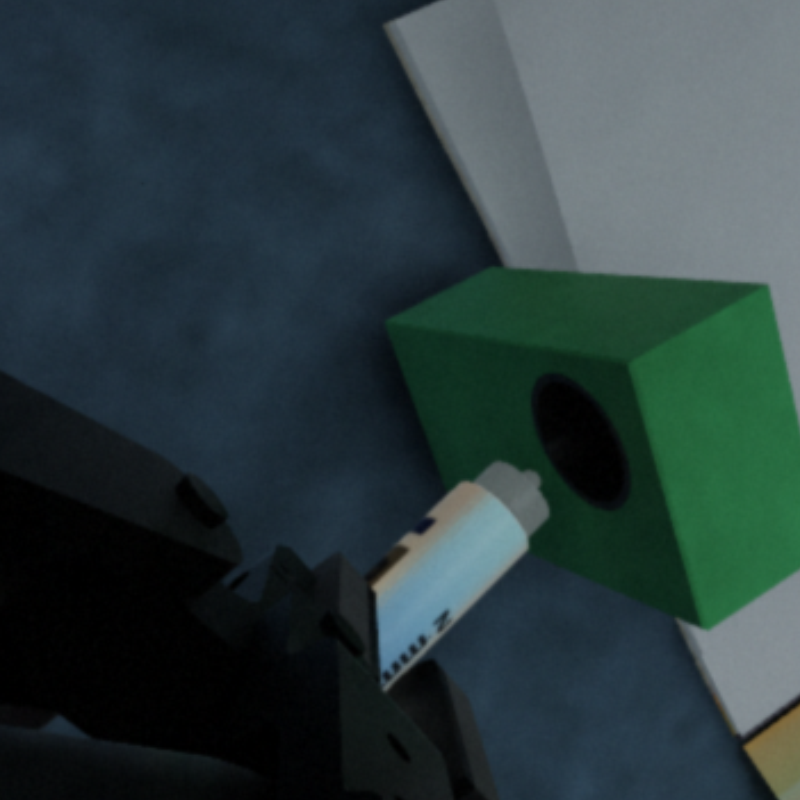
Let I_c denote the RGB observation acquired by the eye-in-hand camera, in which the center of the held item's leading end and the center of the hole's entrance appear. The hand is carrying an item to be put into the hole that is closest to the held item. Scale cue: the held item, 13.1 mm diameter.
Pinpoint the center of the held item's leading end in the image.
(536, 474)
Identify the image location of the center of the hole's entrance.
(578, 442)
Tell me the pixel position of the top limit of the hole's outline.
(545, 384)
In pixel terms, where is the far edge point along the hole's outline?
(552, 458)
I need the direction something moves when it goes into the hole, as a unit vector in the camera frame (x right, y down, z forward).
[0.83, -0.48, 0.30]
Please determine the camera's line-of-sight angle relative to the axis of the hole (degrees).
62.2 degrees
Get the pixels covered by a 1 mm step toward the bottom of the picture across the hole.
7.4
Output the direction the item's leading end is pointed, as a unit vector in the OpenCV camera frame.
[0.70, -0.67, 0.25]
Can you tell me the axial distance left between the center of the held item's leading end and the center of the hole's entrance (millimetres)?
4.1 mm
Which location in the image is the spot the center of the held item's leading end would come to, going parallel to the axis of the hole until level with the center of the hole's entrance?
(559, 460)
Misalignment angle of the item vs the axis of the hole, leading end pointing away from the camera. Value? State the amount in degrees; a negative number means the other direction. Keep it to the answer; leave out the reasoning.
-2.5
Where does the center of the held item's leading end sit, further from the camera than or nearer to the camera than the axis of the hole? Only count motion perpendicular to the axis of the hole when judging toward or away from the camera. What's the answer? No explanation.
further
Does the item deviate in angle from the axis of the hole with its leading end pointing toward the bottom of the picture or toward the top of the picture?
up
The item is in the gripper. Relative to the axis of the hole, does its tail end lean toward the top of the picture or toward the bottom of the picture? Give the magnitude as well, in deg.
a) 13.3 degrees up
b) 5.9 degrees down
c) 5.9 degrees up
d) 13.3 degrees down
d
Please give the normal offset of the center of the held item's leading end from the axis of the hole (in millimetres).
7.7 mm
